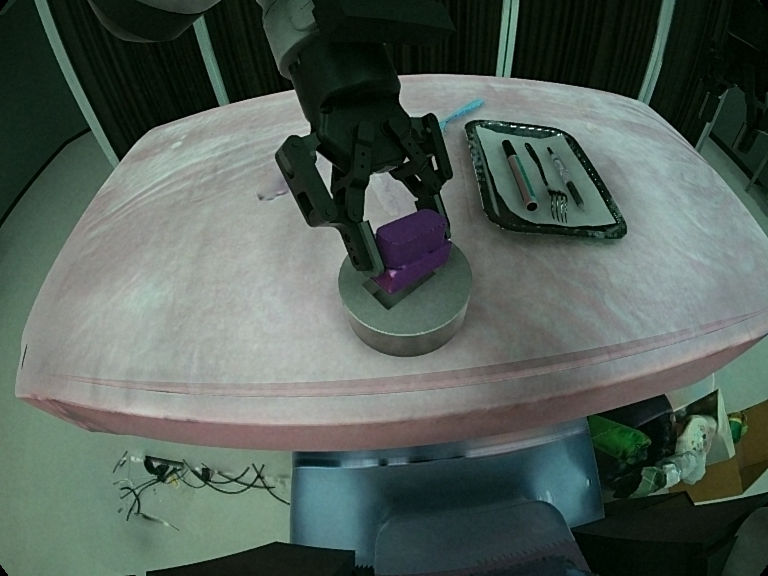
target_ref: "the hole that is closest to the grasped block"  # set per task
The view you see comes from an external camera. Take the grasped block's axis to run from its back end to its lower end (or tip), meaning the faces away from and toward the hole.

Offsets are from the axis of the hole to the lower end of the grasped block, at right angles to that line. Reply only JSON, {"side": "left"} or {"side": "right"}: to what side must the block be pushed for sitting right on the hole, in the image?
{"side": "left"}

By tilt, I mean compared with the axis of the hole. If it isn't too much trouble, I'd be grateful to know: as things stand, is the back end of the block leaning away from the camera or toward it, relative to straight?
Away

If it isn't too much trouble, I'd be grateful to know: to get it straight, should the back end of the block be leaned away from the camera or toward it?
Toward

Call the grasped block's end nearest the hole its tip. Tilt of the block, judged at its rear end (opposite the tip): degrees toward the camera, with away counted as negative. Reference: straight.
-12°

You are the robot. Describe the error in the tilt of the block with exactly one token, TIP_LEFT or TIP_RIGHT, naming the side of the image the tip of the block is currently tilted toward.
TIP_LEFT

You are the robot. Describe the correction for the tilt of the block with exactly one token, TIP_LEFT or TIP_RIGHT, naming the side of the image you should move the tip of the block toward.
TIP_RIGHT
